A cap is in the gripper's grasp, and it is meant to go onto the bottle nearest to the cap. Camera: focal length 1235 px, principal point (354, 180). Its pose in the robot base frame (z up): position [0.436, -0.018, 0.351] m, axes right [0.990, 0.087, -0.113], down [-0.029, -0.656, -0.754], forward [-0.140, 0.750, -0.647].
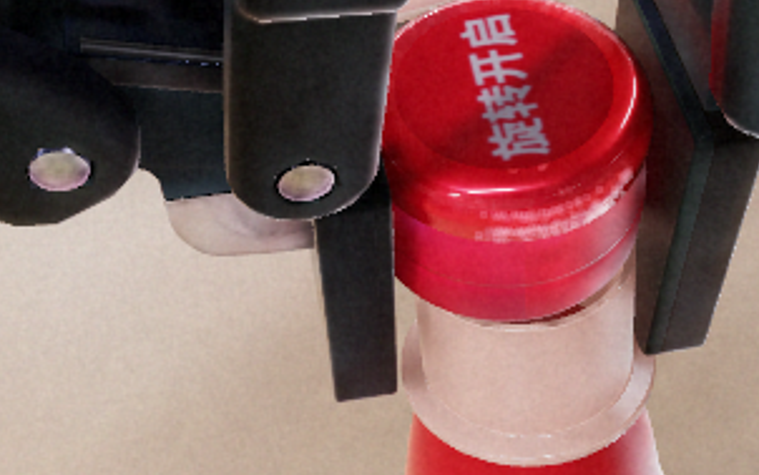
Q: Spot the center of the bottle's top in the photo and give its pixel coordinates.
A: (521, 246)
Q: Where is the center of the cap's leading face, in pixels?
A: (501, 209)
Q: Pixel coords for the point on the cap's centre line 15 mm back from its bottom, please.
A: (502, 114)
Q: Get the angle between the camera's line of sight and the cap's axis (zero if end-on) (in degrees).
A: 37 deg
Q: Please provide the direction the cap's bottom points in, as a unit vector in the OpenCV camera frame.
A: [0.09, 0.62, 0.78]
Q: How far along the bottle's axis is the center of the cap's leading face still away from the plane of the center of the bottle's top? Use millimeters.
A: 3.7 mm
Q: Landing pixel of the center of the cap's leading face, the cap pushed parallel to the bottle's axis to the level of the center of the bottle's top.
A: (502, 235)
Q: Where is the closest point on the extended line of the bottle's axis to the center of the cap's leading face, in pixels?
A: (520, 220)
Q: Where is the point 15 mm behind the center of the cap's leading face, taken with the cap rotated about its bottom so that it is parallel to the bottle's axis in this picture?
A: (495, 94)
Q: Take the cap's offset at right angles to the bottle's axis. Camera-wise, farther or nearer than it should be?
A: Farther
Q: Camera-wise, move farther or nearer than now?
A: Nearer
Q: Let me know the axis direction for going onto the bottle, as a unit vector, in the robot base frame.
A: [0.00, 0.00, -1.00]
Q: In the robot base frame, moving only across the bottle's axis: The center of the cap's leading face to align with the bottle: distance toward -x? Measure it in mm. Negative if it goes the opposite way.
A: -1.9
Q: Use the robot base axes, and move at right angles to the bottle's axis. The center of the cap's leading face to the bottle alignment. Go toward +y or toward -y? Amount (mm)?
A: -y, 1.7 mm
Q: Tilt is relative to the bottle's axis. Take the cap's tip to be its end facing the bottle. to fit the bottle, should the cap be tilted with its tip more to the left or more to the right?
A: right
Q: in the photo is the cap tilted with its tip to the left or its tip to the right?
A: left
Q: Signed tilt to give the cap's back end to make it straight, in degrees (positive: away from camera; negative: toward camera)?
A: +11°
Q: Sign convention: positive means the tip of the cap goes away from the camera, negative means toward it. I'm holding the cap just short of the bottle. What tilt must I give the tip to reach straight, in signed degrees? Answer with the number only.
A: -11
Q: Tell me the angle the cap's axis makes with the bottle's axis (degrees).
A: 11 deg
